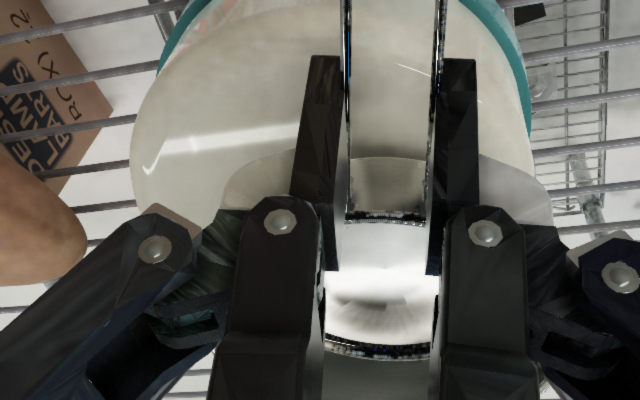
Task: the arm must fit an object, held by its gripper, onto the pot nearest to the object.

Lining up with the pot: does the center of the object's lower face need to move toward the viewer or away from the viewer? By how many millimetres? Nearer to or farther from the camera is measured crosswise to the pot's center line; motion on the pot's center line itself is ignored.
12.7 mm toward
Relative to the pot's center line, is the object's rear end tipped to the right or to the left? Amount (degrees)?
1.2 deg right
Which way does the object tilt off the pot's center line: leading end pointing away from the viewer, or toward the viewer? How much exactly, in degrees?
3.6 deg toward
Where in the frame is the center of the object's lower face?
(385, 265)
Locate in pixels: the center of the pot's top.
(321, 217)
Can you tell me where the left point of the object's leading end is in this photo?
(241, 249)
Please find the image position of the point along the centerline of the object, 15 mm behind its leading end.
(383, 306)
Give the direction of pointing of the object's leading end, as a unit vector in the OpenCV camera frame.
[0.10, -0.69, 0.71]
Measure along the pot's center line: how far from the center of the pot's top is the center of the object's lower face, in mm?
3.6 mm
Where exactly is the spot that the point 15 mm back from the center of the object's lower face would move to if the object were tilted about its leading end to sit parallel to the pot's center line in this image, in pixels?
(382, 304)
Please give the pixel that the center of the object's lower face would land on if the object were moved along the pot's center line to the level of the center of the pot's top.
(386, 257)
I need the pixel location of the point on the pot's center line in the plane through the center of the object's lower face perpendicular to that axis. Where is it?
(319, 226)
